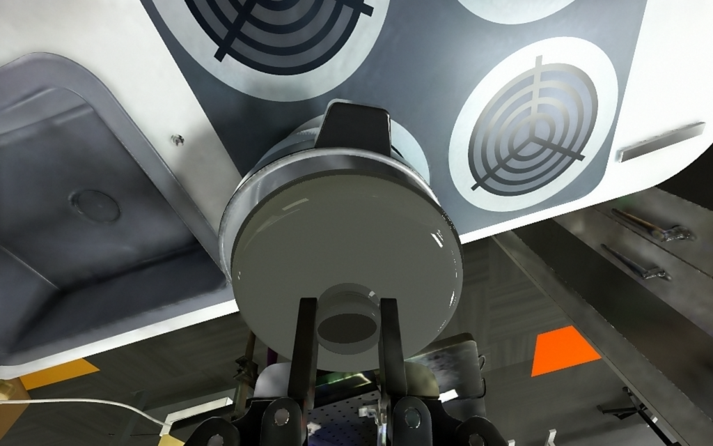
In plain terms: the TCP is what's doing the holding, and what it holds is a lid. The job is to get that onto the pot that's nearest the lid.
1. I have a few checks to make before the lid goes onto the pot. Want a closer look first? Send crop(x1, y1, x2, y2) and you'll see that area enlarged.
crop(150, 30, 560, 440)
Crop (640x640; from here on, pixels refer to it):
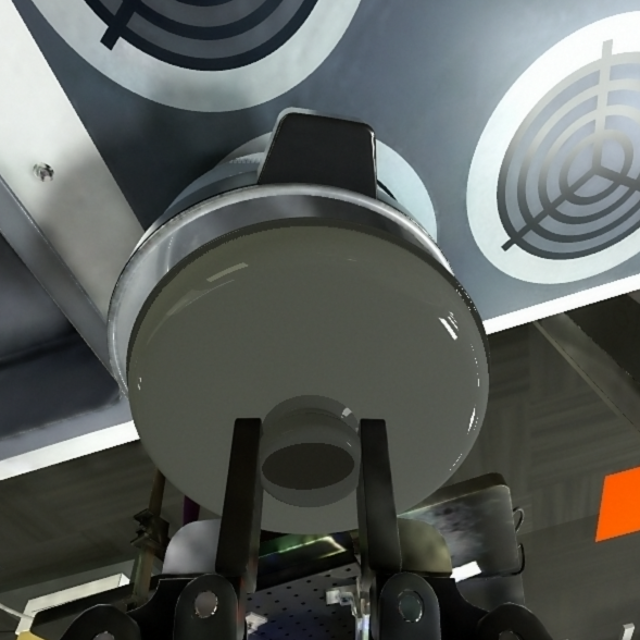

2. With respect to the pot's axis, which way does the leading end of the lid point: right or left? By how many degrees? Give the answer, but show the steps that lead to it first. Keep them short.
Leading end at [310, 390]
30 mm back along its center line: [310, 457]
If it were straight, that would be at [320, 465]
The difference has a component of 9.3 px left
At about 3.56 px/mm, that's 9.3 / 3.56 = 2.6 mm
Its tail end leans asin(2.6 / 30) = 5° that way, so its leading end points right
=> 5° right

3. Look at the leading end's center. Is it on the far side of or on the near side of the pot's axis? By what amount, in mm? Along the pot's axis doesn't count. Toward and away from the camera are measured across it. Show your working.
Leading end at [310, 390], pot at [293, 358]
Gap along the axis ≈ 10.9 mm
Pushed straight on, it lands at [307, 368]
Its miss has a component of 12.0 px to the far side
Scale that way ≈ 2.12 px/mm
Offset = 12.0 / 2.12 = 5.7 mm
=> 5.7 mm to the far side

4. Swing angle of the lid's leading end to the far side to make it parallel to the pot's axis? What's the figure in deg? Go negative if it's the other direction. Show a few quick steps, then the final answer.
If it were straight, the lid would be seen about 45° from end-on
It's seen about 38° from end-on
Its tail end leans 45 - 38 = 7° to the near side, so its leading end points to the far side
=> -7

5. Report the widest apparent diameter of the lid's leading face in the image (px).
358

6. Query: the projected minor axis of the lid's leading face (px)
294

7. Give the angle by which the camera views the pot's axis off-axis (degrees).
40

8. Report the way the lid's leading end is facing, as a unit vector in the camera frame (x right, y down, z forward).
[-0.02, -0.44, 0.90]

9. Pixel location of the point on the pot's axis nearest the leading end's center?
[295, 379]

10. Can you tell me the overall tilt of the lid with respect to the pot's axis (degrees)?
9
